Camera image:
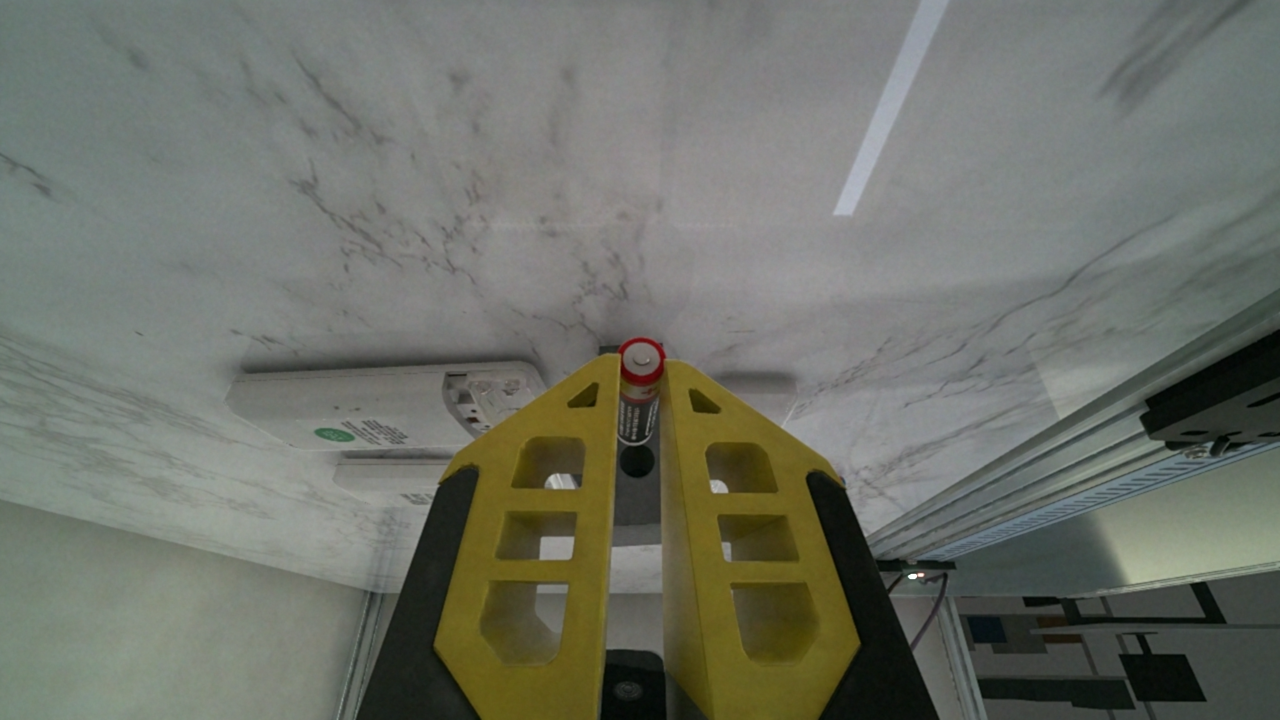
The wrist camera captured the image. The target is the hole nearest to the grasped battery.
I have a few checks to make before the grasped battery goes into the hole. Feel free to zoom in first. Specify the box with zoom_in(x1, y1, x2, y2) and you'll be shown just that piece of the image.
zoom_in(540, 330, 740, 530)
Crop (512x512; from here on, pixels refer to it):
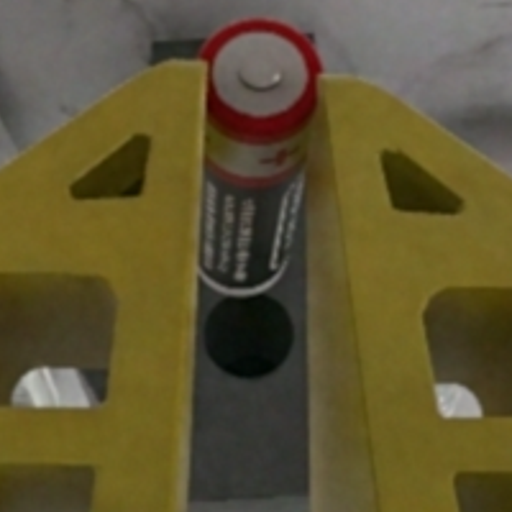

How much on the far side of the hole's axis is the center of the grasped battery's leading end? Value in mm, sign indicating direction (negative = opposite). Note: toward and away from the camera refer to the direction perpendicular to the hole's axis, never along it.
-2.9

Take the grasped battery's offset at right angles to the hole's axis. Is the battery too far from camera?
No

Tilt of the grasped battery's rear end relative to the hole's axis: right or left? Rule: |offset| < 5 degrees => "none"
none

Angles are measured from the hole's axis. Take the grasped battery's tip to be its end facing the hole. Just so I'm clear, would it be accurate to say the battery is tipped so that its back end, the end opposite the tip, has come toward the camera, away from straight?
Yes

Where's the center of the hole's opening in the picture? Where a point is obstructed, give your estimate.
[248, 334]

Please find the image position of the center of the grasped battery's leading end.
[239, 252]

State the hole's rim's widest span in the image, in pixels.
92

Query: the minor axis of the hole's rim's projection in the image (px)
87

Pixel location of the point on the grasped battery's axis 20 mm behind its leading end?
[247, 183]

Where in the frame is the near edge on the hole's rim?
[251, 378]

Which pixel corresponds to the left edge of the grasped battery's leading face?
[192, 254]

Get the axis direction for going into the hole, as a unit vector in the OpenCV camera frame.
[0.02, 0.51, 0.86]

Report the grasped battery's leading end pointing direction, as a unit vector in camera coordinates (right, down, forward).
[-0.05, 0.44, 0.90]

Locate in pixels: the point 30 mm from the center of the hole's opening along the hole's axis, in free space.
[243, 242]

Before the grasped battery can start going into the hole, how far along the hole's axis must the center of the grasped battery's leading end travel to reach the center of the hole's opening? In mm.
34.3 mm

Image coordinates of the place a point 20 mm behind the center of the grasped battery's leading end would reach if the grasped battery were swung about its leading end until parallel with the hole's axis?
[233, 168]

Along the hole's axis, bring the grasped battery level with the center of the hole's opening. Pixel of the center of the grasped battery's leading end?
[246, 355]

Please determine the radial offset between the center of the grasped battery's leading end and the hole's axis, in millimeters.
3.0
